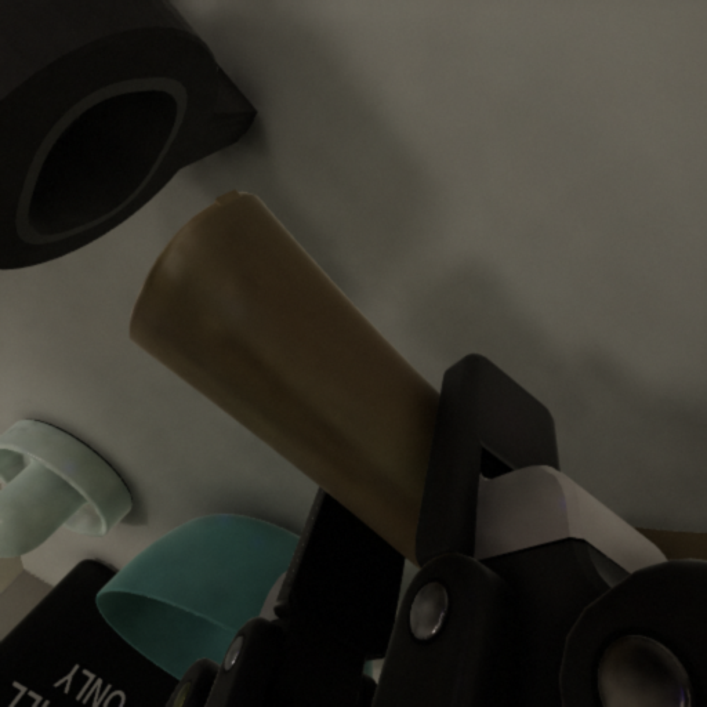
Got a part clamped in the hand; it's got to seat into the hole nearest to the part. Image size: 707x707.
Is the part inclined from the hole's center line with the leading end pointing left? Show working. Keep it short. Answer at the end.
Leading end at [185, 262]
50 mm back along its center line: [394, 448]
If it were straight, that would be at [375, 453]
The difference has a component of 17.1 px right
At about 5.18 px/mm, that's 17.1 / 5.18 = 3.3 mm
Its back end leans asin(3.3 / 50) = 4° that way, so its leading end points left
So: yes
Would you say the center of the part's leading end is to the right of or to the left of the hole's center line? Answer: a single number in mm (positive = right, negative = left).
-1.9
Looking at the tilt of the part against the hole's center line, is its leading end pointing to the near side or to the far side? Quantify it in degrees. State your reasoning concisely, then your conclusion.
Leading end at [185, 262]
50 mm back along its center line: [394, 448]
If it were straight, that would be at [375, 453]
The difference has a component of 12.4 px to the near side
At about 2.35 px/mm, that's 12.4 / 2.35 = 5.3 mm
Its back end leans asin(5.3 / 50) = 6° that way, so its leading end points to the far side
So: far side, 6 degrees
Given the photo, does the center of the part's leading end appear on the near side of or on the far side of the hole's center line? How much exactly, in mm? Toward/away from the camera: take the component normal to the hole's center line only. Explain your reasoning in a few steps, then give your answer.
Leading end at [185, 262], hole at [106, 168]
Gap along the axis ≈ 25.0 mm
Pushed straight in, it lands at [64, 140]
Its miss has a component of 47.5 px to the near side
Scale that way ≈ 3.02 px/mm
Offset = 47.5 / 3.02 = 15.7 mm
So: near side, 15.7 mm
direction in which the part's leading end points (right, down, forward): [-0.73, -0.67, -0.14]
